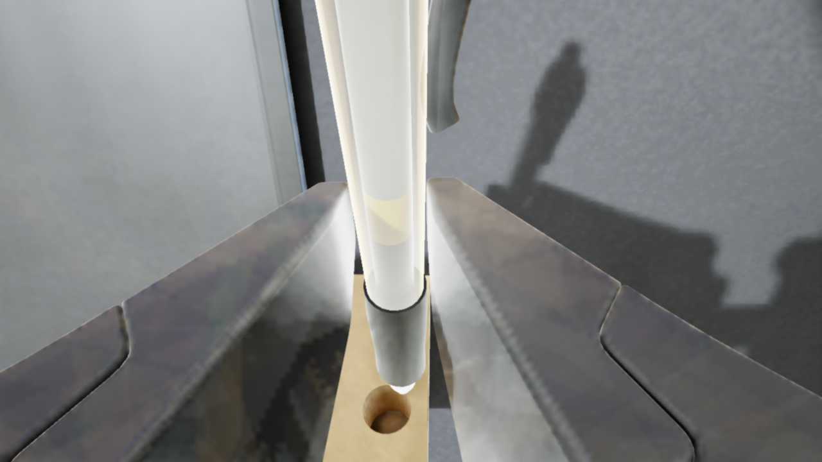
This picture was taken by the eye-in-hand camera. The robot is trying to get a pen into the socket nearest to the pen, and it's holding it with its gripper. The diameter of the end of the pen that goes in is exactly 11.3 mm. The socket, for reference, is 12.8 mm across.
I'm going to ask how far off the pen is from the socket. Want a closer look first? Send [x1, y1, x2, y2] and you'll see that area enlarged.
[330, 302, 490, 462]
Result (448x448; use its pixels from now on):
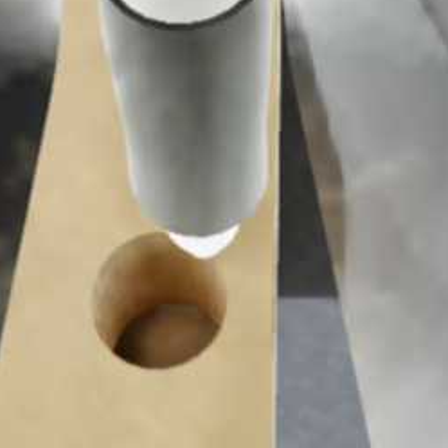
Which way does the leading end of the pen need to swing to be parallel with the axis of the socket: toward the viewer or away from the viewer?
toward
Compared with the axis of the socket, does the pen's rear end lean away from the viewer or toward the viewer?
toward
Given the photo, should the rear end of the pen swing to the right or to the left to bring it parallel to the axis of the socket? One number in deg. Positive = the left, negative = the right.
0
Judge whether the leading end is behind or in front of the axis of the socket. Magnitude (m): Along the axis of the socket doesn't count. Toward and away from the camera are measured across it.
behind, 0.0027 m
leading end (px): [204, 238]
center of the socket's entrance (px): [158, 298]
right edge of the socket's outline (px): [226, 286]
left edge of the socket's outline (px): [90, 310]
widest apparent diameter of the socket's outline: 140 px
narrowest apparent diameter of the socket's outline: 134 px
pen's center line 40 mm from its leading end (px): [188, 55]
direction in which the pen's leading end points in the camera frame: [0.01, 0.57, 0.82]
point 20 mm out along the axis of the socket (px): [143, 216]
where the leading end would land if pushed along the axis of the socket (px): [206, 261]
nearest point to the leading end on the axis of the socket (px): [154, 275]
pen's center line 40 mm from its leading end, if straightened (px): [180, 24]
